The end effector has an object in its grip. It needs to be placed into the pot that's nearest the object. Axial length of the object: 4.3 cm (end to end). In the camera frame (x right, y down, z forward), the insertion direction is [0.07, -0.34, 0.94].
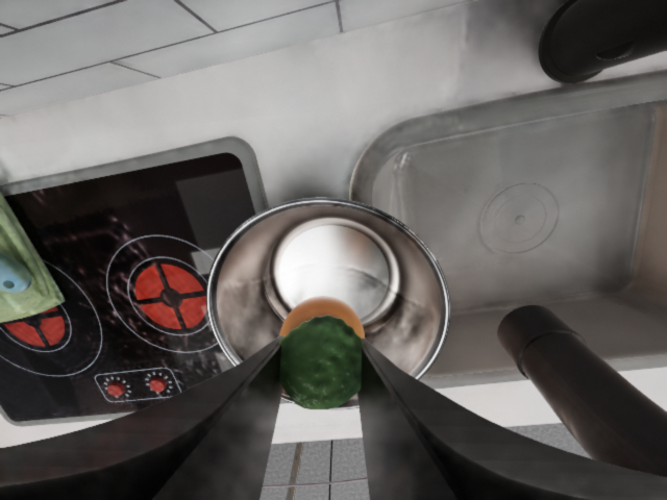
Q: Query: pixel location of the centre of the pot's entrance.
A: [325, 317]

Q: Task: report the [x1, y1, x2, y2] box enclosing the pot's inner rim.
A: [211, 204, 443, 404]

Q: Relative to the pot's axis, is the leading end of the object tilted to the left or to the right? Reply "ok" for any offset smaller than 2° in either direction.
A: ok

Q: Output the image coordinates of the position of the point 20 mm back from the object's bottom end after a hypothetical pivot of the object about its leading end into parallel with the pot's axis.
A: [318, 363]

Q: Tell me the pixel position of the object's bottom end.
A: [323, 334]

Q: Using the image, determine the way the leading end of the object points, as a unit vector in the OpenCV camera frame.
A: [0.00, 0.04, 1.00]

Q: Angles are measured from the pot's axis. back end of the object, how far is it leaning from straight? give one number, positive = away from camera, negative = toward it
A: -22°

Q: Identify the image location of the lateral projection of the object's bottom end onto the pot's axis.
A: [323, 326]

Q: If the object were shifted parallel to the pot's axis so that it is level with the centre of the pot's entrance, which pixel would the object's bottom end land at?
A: [324, 324]

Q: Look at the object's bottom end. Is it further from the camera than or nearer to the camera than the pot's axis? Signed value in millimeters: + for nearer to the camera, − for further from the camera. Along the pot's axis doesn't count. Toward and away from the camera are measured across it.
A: -4.5

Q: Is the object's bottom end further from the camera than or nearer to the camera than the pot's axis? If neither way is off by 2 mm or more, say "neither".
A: Further
